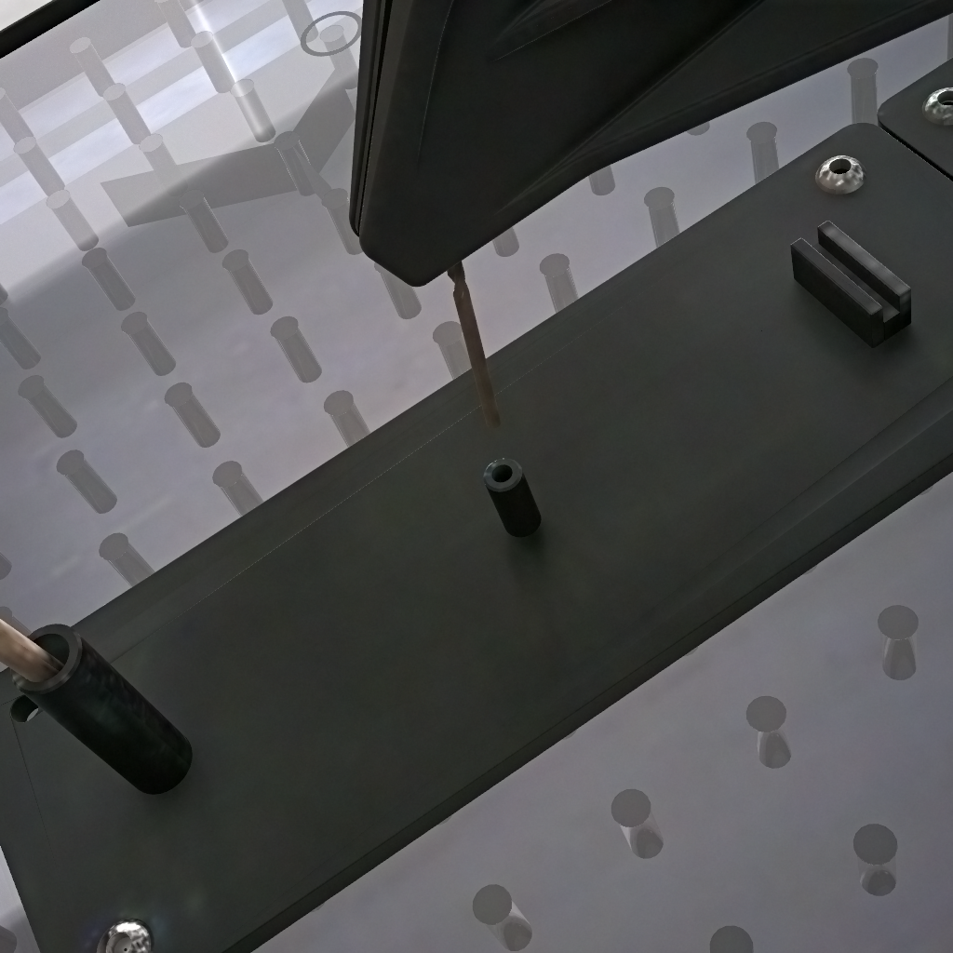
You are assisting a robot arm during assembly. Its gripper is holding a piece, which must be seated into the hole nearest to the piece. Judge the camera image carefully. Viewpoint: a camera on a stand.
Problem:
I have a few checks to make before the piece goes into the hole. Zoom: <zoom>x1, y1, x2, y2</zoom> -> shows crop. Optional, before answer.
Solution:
<zoom>350, 300, 600, 550</zoom>
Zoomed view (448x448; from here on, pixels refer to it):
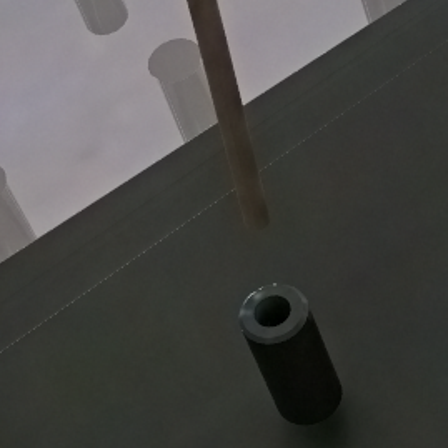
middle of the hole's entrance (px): (272, 311)
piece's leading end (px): (257, 221)
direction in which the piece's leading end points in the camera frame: [0.16, 0.56, 0.81]
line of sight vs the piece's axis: 37°
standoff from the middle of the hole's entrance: 11 mm
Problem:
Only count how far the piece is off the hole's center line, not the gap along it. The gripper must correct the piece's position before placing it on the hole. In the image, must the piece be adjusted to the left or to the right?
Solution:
To the left
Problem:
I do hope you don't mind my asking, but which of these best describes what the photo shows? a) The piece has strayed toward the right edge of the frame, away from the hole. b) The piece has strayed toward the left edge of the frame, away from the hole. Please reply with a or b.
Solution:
a
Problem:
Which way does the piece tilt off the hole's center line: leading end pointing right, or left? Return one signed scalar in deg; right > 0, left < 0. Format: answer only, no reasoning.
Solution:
-5
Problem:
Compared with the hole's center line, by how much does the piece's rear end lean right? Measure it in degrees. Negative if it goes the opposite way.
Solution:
5
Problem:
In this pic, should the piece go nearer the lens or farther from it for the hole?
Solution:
Nearer
